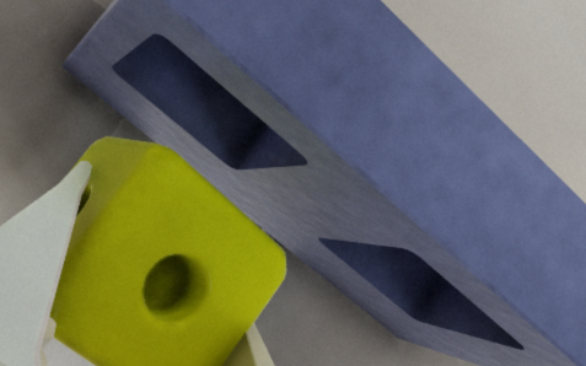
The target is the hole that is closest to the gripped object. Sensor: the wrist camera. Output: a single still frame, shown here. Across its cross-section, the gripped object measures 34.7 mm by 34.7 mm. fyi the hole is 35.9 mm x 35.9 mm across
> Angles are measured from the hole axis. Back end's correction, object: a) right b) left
a
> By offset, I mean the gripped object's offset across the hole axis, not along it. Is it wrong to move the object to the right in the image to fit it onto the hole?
Yes
